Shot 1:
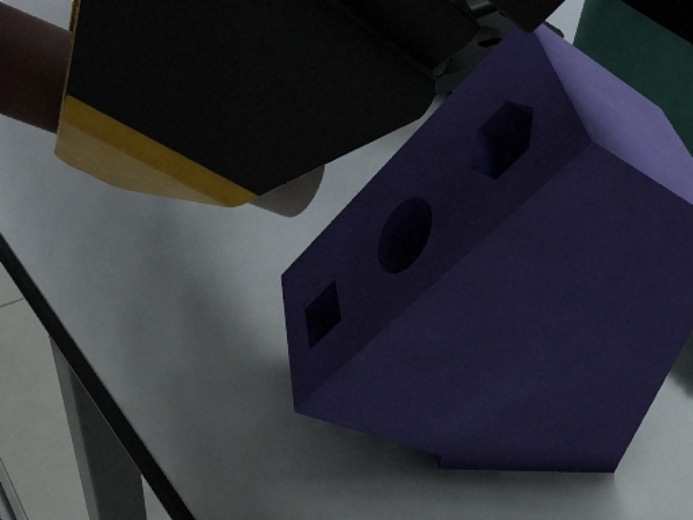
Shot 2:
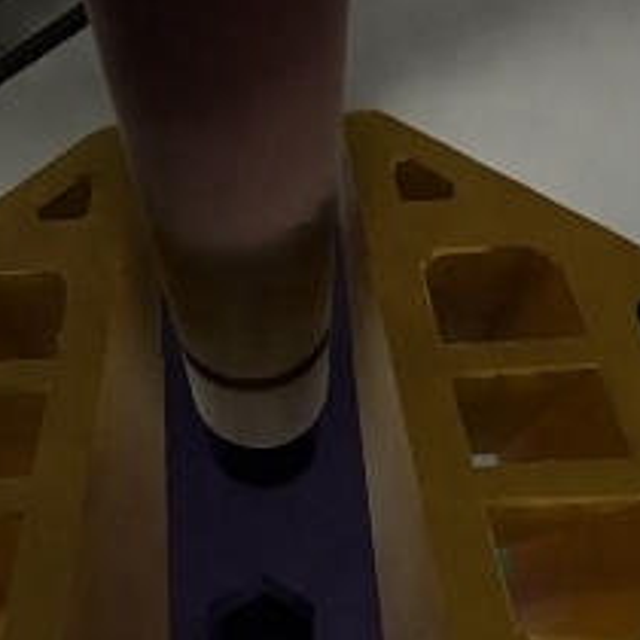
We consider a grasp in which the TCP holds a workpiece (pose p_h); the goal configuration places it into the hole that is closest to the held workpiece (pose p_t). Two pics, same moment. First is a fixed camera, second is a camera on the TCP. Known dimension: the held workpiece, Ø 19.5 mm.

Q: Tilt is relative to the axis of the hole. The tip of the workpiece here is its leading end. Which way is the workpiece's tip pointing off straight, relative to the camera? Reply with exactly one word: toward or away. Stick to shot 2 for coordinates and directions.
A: toward
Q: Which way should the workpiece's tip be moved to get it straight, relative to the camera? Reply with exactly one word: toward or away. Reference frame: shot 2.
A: away
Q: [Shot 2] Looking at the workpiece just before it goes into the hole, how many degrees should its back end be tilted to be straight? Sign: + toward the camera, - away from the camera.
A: +3.9°
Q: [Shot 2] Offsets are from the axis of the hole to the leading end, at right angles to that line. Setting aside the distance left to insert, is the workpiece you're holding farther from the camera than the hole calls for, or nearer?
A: Nearer
